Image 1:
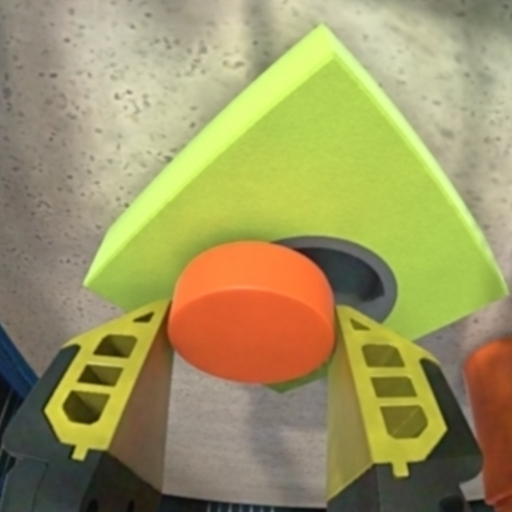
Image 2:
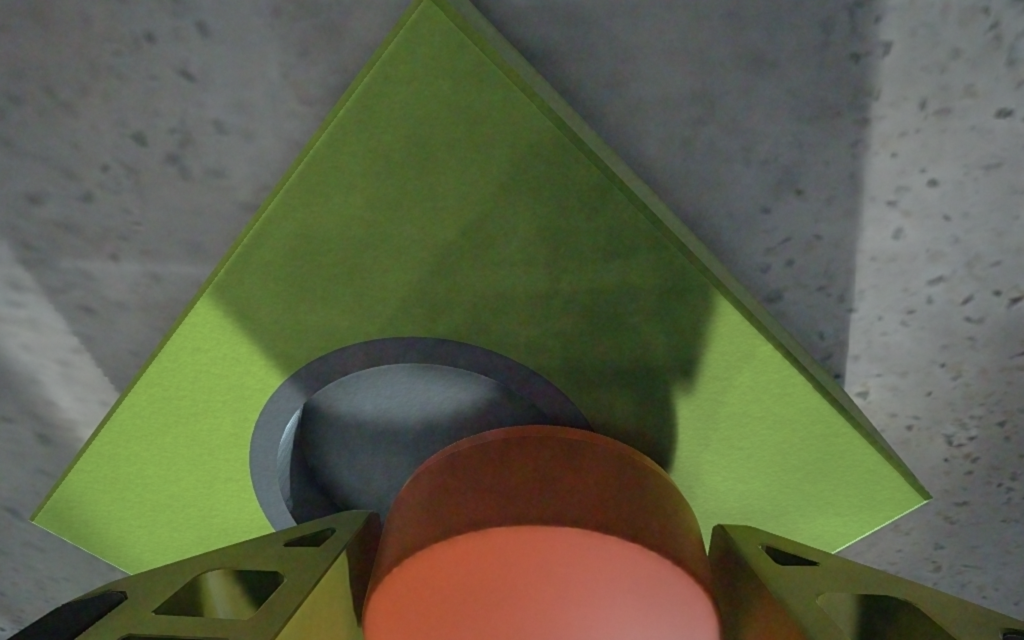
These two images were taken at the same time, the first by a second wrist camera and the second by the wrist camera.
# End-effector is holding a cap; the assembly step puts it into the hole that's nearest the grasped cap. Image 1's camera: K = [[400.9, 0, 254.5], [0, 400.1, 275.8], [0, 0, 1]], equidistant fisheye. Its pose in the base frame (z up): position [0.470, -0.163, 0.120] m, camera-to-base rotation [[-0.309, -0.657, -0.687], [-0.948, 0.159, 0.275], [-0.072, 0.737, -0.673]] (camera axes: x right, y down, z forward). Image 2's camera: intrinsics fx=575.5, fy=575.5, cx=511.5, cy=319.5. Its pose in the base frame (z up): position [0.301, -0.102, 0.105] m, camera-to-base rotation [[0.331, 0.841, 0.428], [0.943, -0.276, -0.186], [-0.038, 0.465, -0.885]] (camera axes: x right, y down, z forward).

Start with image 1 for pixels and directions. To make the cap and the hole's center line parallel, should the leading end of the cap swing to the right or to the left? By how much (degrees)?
1° right
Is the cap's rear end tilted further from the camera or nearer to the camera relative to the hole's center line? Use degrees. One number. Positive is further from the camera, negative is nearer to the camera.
-1
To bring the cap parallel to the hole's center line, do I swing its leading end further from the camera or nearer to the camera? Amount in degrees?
1° nearer
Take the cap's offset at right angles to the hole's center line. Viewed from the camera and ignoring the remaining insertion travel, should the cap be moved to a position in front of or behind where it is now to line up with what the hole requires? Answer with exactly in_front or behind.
behind
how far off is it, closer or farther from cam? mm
closer, 7 mm
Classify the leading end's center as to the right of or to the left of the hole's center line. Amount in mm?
19 mm left
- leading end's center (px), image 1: [254, 298]
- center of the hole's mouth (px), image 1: [310, 301]
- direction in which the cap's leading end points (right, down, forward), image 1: [0.06, -0.72, 0.69]
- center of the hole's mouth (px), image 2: [429, 492]
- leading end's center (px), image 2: [540, 541]
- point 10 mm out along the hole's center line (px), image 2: [418, 539]
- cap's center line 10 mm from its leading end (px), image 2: [540, 595]
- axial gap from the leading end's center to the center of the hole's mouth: 5 mm
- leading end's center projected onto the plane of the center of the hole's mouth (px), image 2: [540, 519]
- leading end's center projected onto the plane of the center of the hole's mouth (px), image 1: [255, 287]
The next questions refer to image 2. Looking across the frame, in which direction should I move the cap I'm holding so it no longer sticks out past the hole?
To the left.
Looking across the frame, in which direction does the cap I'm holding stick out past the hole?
To the right.
